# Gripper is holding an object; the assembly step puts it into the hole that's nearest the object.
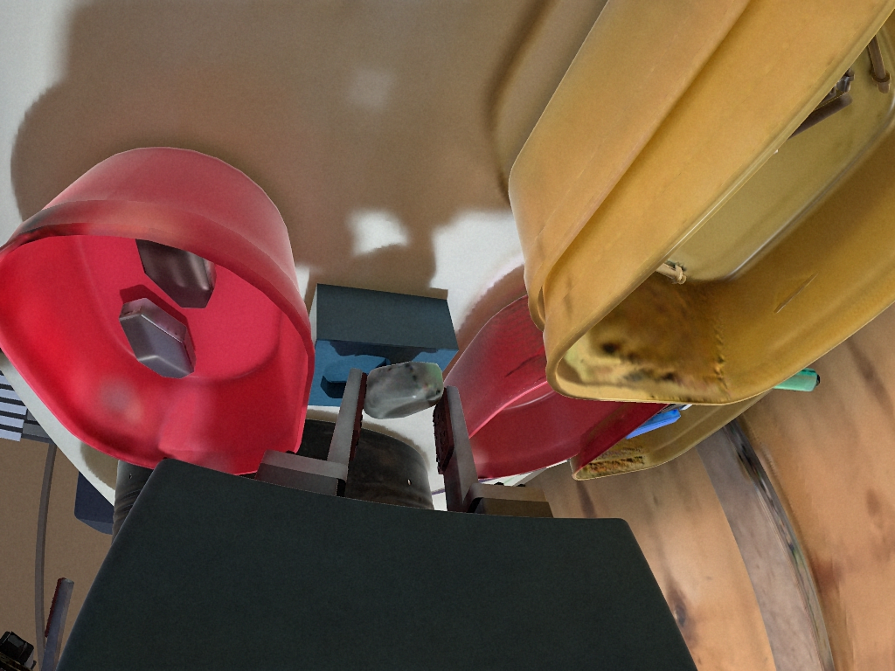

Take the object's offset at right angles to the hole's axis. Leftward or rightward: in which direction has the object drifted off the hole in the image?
Rightward
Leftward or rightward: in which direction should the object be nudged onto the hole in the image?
Leftward
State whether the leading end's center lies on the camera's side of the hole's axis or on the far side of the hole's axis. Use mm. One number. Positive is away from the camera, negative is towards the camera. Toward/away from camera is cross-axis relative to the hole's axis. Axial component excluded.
-23.2
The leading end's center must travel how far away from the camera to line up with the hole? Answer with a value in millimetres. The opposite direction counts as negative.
23.2
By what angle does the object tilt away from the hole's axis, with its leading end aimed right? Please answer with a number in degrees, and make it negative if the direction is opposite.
2
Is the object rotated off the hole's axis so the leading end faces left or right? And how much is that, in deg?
right, 2°
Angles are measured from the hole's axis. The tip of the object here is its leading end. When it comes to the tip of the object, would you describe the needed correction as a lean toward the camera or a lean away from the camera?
Away
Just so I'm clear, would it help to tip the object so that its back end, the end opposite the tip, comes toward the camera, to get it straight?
Yes
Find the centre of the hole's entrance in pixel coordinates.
(354, 378)
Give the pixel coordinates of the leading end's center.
(398, 374)
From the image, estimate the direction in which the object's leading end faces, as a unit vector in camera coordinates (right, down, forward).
[-0.13, -0.91, 0.39]
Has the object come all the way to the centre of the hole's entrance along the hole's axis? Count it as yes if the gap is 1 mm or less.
no
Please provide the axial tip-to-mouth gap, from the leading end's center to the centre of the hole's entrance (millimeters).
13.8 mm
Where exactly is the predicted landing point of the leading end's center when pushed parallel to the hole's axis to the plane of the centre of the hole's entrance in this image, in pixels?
(395, 350)
